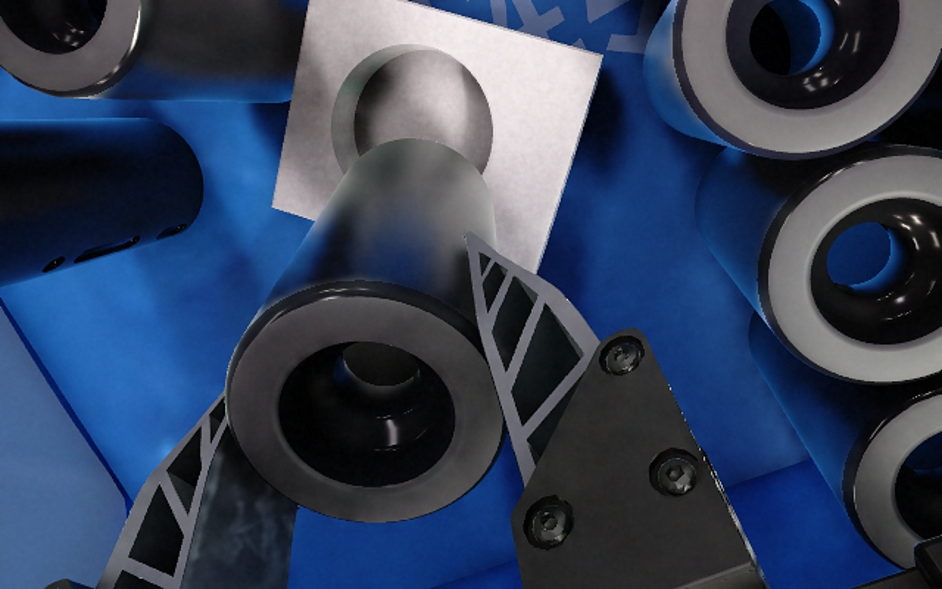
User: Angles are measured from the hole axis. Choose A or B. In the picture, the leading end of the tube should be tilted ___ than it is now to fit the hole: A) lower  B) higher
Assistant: A

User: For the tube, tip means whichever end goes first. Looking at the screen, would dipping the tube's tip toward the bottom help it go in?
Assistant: Yes

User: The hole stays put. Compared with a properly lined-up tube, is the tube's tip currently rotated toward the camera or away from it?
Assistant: The tip is rotated 7° away from the camera.

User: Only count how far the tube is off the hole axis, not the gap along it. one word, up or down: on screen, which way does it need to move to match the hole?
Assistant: up

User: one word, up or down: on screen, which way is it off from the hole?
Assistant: down
